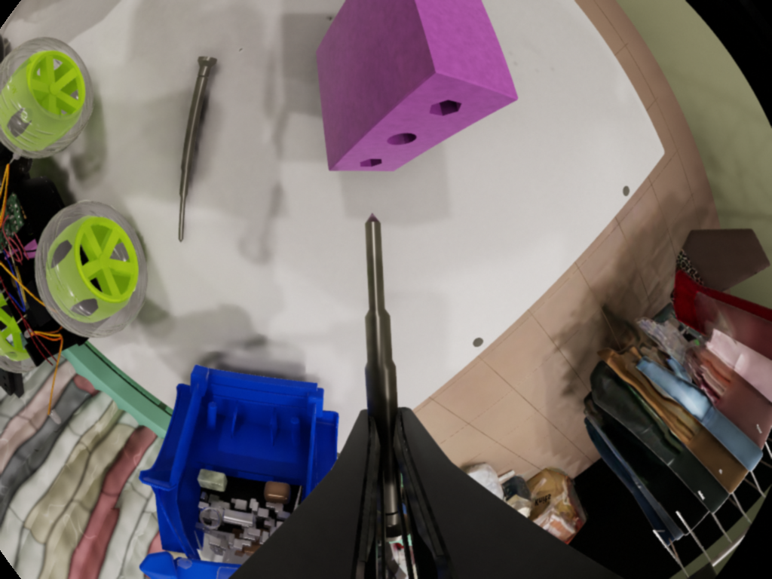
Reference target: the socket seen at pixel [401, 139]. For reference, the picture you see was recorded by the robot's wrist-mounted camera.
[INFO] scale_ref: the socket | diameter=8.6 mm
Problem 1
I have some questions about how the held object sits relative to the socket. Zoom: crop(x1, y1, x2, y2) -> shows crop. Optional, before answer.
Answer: crop(230, 70, 500, 340)
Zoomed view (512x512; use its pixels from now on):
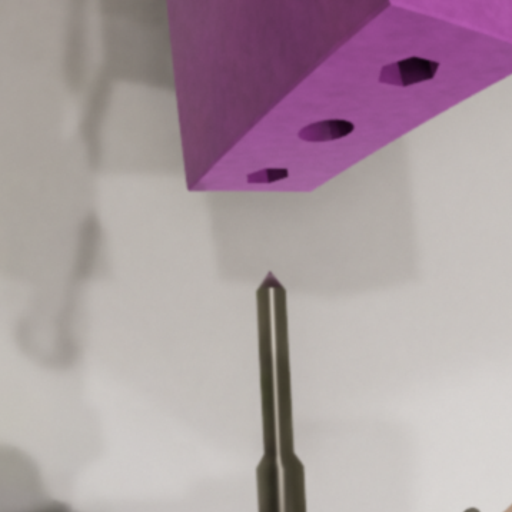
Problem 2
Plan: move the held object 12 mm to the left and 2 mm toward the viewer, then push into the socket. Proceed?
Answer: No. That move goes the wrong way. Tilt the held object's back end 5 degrees to the right and 4 degrees away from the viewer, pivoting on its leading end. Shift the held object 12 mm to the right and 2 mm toward the viewer. Then slide it straight in.
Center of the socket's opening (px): [325, 131]
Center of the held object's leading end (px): [269, 270]
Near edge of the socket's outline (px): [325, 119]
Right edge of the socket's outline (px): [354, 127]
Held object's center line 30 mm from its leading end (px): [280, 470]
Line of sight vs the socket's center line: 68 degrees
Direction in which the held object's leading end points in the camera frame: [-0.05, -1.00, -0.01]
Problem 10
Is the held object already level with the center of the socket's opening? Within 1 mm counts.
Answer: No
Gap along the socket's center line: 20 mm
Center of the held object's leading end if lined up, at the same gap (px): [347, 256]
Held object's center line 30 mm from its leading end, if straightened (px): [299, 467]
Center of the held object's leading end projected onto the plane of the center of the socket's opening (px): [251, 147]
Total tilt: 6 degrees
